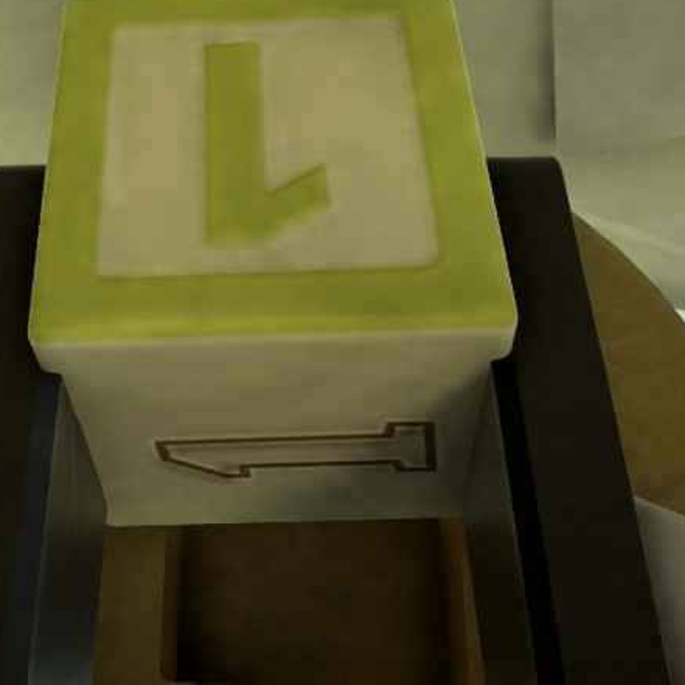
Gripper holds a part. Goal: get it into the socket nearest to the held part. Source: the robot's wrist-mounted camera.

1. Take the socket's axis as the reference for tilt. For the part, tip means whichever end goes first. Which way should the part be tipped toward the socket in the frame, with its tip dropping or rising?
rising
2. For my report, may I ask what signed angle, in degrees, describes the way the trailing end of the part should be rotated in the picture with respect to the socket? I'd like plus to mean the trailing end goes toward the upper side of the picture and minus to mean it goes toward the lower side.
-11°
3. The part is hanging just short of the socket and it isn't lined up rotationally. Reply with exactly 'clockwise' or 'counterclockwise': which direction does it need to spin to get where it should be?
clockwise
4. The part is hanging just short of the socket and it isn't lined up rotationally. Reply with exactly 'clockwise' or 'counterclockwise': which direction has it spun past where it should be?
counterclockwise
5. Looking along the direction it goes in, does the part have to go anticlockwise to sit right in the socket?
No
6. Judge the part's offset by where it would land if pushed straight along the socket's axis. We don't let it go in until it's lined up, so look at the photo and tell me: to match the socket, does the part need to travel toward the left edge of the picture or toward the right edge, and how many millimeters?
Toward the right edge, 3 mm
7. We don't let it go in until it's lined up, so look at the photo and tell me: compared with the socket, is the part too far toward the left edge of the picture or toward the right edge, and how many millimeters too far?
Toward the left edge, 3 mm
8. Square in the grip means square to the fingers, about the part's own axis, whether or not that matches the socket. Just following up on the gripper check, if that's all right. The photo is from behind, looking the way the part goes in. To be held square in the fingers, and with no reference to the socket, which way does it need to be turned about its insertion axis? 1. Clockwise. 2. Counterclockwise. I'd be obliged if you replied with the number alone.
1
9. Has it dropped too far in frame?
No
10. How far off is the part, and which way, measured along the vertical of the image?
7 mm toward the top
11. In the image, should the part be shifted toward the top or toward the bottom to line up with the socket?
Toward the bottom
